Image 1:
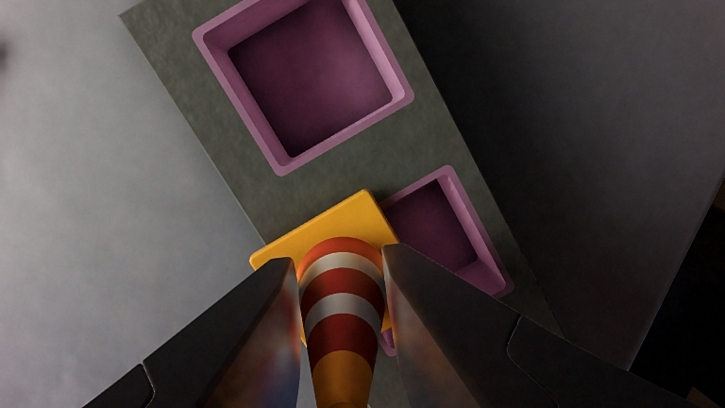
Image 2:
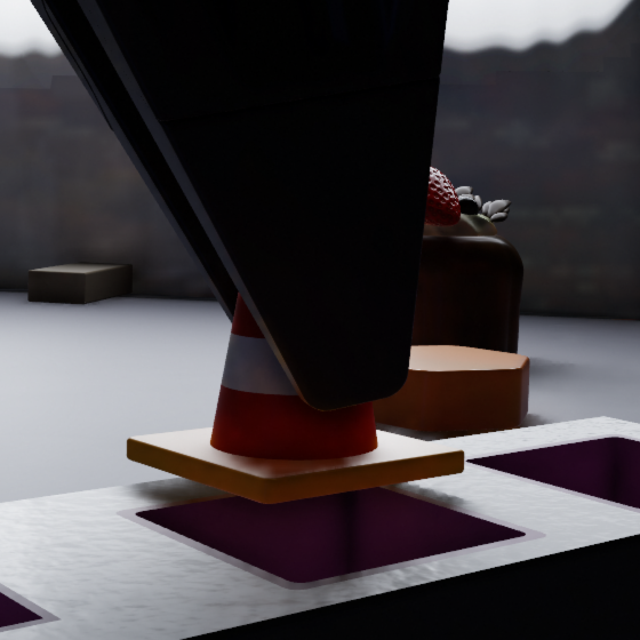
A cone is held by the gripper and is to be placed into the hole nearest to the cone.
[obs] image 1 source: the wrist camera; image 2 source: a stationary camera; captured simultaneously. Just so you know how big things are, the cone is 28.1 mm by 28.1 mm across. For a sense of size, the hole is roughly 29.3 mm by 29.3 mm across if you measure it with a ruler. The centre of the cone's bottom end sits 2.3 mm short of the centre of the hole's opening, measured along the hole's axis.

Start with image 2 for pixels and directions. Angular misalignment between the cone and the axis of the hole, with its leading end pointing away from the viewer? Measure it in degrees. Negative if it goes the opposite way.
-1
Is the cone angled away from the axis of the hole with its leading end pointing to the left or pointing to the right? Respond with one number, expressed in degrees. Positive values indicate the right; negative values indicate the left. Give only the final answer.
0
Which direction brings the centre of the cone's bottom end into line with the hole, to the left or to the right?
right
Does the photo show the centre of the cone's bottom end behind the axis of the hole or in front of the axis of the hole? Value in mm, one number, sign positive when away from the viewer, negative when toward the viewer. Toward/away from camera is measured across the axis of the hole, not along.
15.9
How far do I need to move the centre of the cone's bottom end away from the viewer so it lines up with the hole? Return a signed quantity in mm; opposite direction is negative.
-15.9
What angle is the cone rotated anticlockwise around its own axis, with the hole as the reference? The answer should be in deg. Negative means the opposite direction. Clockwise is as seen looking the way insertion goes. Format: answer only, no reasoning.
1
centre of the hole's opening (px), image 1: (418, 264)
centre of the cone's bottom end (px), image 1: (343, 277)
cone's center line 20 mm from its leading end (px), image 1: (342, 320)
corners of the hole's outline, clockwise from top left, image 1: (325, 241), (447, 172), (507, 286), (391, 350)
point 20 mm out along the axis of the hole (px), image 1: (439, 302)
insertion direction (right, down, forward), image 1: [-0.06, -0.19, 0.98]
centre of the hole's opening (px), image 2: (328, 523)
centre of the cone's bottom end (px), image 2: (293, 466)
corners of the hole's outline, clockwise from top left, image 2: (130, 513), (351, 478), (531, 534), (297, 584)
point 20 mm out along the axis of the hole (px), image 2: (333, 329)
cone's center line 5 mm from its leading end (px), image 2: (294, 422)
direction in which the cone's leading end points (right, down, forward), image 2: [-0.02, 1.00, 0.03]
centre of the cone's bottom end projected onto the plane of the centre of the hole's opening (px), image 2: (293, 486)
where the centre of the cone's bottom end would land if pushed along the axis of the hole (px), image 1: (343, 273)
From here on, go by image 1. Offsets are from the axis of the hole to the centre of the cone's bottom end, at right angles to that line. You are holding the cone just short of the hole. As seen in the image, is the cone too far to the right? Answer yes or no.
No
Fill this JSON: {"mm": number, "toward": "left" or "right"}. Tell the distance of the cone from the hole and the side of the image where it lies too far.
{"mm": 16.1, "toward": "left"}
